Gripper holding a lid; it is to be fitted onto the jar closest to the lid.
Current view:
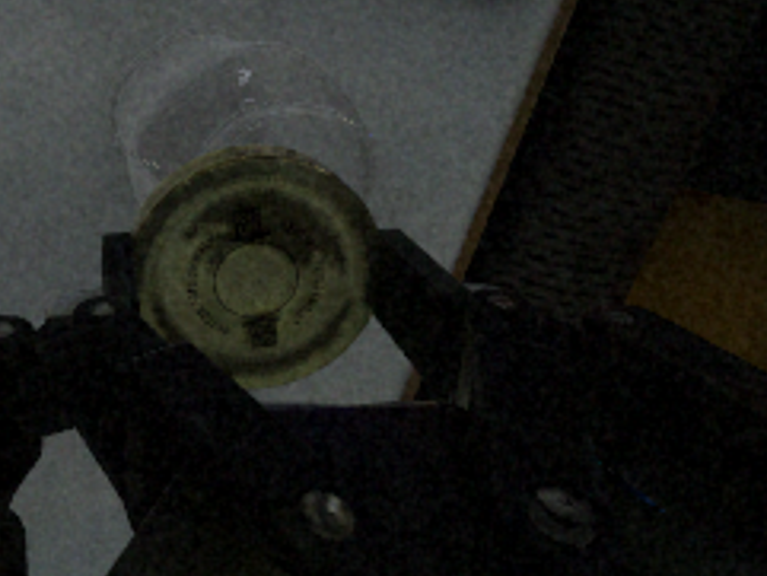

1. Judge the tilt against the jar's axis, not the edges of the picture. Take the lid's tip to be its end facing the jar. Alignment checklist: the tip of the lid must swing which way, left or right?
left

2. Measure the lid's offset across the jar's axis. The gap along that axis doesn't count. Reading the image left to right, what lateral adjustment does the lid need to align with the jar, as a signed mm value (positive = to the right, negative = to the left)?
+19.2 mm

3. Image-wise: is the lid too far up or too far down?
Too far down
